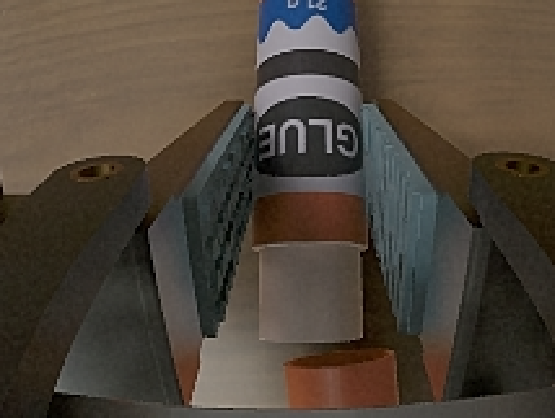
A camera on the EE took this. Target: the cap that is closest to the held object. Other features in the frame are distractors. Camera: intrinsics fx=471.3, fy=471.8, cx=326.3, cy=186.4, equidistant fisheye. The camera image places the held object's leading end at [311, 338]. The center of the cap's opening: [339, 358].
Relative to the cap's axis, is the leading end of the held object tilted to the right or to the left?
left
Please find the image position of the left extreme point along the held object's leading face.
[260, 338]
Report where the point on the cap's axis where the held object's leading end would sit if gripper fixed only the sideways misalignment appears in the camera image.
[336, 333]
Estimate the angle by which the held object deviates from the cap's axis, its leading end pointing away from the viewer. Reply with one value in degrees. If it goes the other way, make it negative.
-1
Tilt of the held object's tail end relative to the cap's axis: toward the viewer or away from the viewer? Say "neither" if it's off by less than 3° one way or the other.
neither
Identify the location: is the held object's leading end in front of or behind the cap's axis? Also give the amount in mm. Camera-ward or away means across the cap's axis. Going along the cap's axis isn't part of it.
Can't tell exactly from this view: probably between 15 mm in front and 3 mm behind. A closer look or another angle would help.
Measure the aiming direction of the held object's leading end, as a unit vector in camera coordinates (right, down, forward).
[0.02, 0.97, -0.23]
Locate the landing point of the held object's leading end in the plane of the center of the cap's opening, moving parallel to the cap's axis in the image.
[314, 364]
